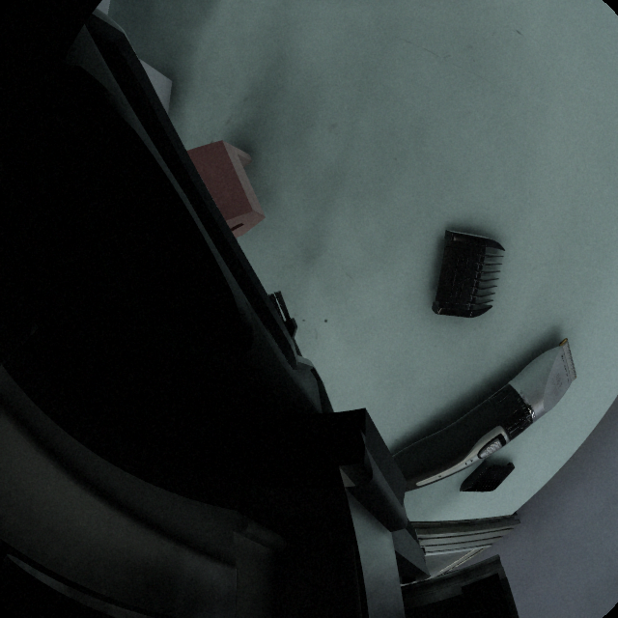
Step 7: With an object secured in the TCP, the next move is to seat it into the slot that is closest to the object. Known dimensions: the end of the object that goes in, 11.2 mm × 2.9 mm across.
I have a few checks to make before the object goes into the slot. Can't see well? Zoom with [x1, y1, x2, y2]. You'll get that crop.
[190, 210, 300, 320]
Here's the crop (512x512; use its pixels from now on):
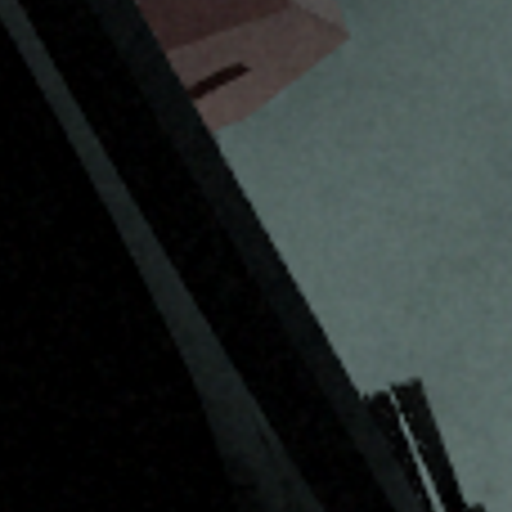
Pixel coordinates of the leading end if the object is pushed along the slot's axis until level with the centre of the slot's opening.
[231, 107]
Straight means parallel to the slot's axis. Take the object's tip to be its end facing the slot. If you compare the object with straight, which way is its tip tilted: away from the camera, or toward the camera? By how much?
Away from the camera, 5 degrees
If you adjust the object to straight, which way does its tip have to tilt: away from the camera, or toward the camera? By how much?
Toward the camera, 5 degrees
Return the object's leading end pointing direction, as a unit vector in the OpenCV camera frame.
[-0.39, -0.92, 0.01]
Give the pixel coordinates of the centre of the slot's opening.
[178, 101]
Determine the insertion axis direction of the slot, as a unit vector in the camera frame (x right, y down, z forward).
[-0.41, -0.91, -0.08]
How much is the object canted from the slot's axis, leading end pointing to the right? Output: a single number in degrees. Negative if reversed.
2
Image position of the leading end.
[359, 396]
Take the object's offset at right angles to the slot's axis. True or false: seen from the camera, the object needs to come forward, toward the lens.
True
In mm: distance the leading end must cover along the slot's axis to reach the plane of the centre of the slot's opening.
28 mm
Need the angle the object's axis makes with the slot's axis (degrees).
5°
